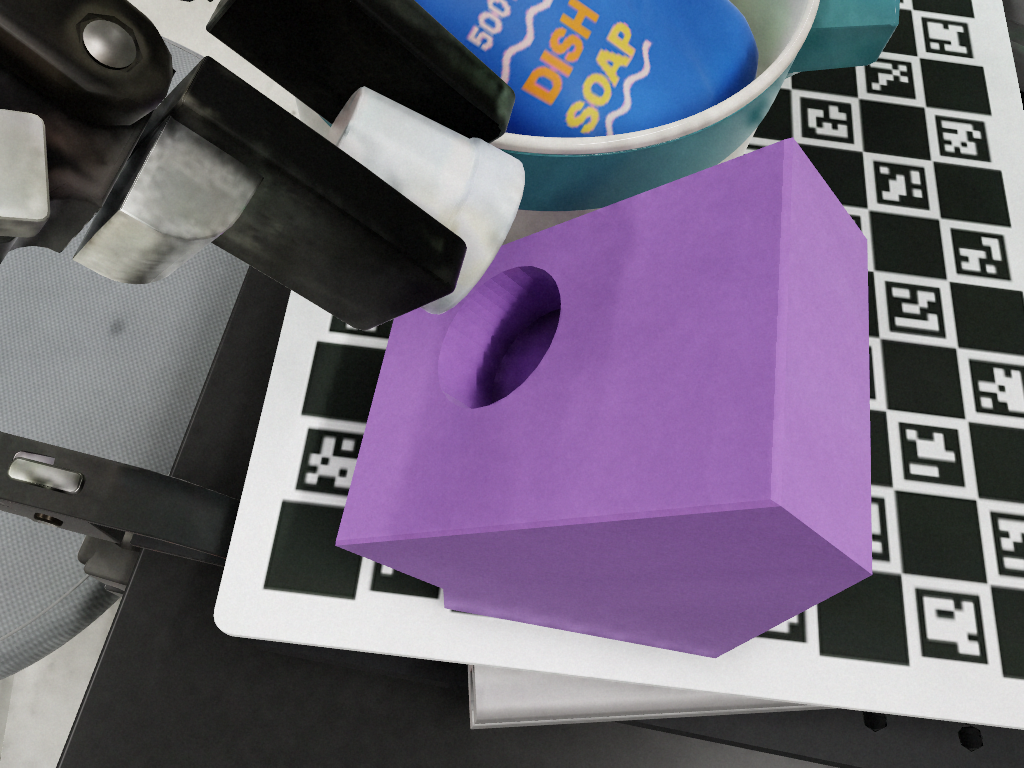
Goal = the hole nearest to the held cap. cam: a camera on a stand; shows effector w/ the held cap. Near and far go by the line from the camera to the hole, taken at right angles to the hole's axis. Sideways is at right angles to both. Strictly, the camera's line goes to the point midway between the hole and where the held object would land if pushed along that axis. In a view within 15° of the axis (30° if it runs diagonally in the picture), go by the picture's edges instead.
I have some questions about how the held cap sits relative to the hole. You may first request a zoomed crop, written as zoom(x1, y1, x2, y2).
zoom(300, 50, 840, 590)
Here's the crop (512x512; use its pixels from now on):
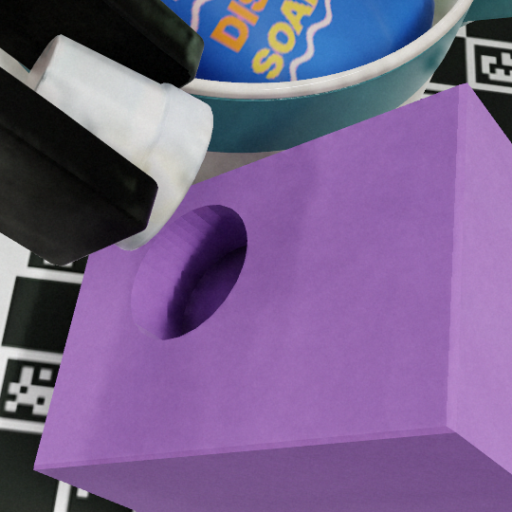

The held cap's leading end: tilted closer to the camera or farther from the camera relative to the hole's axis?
Closer

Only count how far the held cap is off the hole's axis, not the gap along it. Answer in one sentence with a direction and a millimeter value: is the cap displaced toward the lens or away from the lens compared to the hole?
It is displaced 11.3 mm toward the lens.
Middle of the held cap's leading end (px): (166, 178)
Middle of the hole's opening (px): (186, 270)
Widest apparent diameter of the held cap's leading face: 167 px
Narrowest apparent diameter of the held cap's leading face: 50 px
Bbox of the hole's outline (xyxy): [131, 204, 247, 340]
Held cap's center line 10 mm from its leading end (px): (110, 144)
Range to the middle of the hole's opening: 14.7 cm
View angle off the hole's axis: 53°
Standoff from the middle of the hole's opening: 21.4 mm
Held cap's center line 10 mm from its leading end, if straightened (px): (119, 141)
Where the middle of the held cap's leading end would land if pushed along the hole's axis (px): (253, 247)
